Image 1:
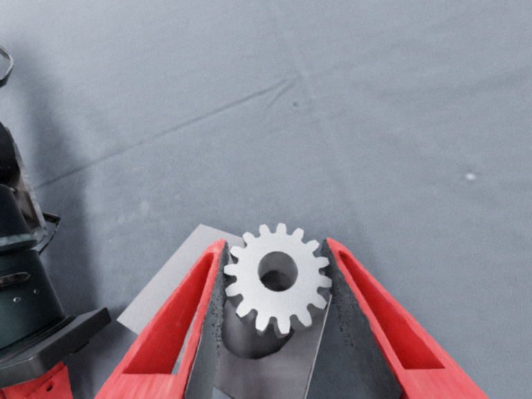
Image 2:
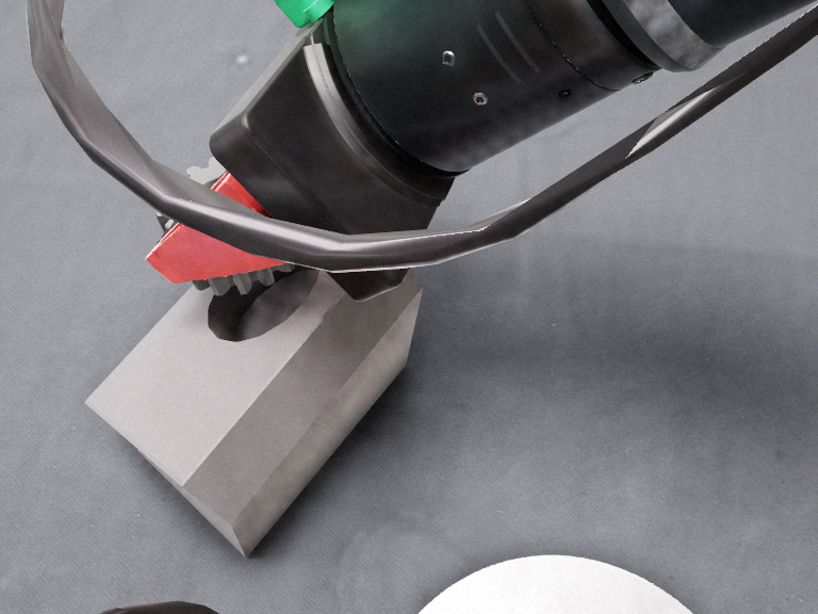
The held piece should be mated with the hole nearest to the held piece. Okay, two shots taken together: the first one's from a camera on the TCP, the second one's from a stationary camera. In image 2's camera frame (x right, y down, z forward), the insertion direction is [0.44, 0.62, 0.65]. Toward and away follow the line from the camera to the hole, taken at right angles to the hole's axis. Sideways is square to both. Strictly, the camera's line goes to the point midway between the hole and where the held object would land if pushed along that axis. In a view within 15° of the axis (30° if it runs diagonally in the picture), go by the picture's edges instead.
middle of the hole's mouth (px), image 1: (255, 305)
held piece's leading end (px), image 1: (274, 286)
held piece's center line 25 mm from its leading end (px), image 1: (277, 271)
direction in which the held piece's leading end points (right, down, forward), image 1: [-0.02, 0.57, 0.82]
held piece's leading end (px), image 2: (248, 252)
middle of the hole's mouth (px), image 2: (262, 288)
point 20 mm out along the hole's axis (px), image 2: (226, 247)
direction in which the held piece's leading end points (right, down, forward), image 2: [0.19, 0.72, 0.67]
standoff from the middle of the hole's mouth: 7.1 mm
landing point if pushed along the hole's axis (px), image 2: (260, 266)
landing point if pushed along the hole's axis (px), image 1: (275, 292)
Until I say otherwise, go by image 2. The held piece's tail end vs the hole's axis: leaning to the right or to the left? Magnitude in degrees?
right, 14°
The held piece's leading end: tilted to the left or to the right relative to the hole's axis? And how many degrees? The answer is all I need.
left, 14°
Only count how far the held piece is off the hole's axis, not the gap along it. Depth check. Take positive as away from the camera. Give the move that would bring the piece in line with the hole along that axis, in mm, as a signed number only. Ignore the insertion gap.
-11.0
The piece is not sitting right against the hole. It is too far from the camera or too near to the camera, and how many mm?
Too far from the camera, by 11.0 mm.
